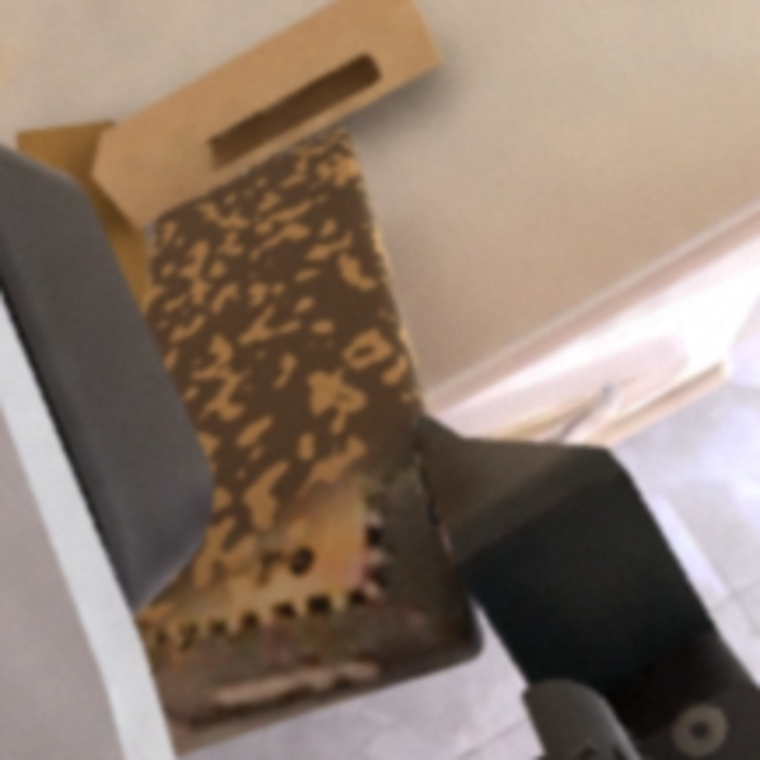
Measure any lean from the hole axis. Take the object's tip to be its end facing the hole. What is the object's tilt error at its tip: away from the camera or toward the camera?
The tip is off by 5.7° toward the camera.
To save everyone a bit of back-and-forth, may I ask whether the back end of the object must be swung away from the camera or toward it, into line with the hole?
Toward
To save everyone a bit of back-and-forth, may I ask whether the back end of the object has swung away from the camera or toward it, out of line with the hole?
Away
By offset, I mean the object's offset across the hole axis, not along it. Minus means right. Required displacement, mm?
-16.6 mm
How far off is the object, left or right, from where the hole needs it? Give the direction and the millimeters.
16.6 mm left
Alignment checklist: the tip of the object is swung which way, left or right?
right
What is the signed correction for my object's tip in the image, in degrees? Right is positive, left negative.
-3.6°
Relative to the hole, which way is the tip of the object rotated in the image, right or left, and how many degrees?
Right, 3.6 degrees
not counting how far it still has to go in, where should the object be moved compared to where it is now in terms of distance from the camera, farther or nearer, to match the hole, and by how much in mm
nearer, 8.7 mm
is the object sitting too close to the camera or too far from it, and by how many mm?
too far from the camera, 8.7 mm
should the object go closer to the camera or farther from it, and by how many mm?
closer to the camera, 8.7 mm
